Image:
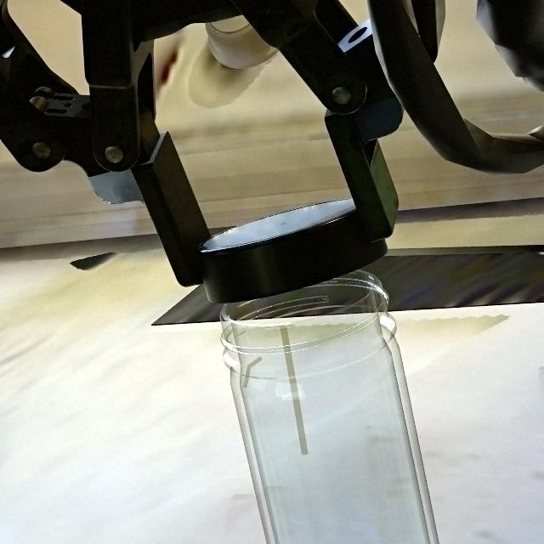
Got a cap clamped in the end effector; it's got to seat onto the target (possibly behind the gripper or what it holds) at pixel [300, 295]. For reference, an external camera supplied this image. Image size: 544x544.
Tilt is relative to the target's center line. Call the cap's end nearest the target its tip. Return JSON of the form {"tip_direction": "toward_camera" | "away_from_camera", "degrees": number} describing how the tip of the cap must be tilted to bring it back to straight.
{"tip_direction": "away_from_camera", "degrees": 9}

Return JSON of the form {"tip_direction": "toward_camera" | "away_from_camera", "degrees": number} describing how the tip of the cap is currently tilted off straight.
{"tip_direction": "toward_camera", "degrees": 9}

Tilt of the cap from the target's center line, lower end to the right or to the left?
right

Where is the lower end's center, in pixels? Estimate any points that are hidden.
[298, 274]

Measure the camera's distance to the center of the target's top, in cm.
58.0 cm

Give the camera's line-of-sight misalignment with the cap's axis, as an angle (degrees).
81°

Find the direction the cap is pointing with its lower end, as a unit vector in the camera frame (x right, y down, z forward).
[0.27, 0.95, 0.15]

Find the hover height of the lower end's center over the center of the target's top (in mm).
5.8 mm

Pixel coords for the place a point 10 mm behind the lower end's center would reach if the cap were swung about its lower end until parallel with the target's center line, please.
[291, 239]

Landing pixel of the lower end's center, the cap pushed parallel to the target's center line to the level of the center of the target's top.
[302, 295]
